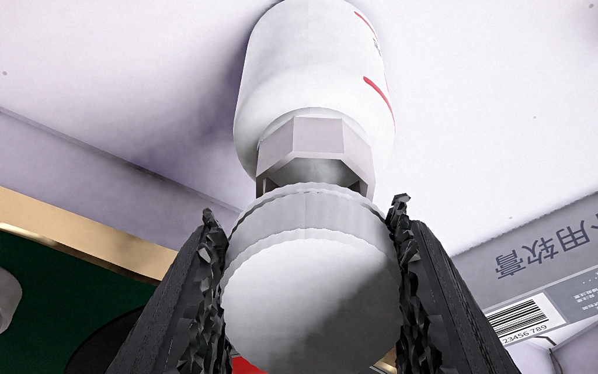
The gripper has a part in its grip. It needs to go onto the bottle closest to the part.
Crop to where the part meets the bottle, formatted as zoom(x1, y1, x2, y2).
zoom(100, 34, 440, 374)
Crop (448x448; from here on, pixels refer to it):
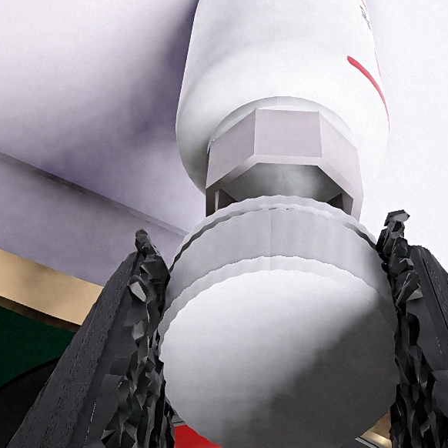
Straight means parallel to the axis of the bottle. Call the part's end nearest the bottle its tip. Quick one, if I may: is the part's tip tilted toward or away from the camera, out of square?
Away
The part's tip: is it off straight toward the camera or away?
Away, by 14°.
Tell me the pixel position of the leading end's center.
(279, 294)
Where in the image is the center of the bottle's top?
(282, 217)
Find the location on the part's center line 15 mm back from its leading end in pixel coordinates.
(279, 370)
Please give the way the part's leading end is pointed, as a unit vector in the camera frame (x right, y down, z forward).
[0.02, -0.46, 0.89]
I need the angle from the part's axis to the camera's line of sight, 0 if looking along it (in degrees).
35 degrees
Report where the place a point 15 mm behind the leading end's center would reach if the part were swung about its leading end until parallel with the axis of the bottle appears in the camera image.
(280, 391)
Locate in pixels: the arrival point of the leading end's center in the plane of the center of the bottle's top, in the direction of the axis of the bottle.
(279, 215)
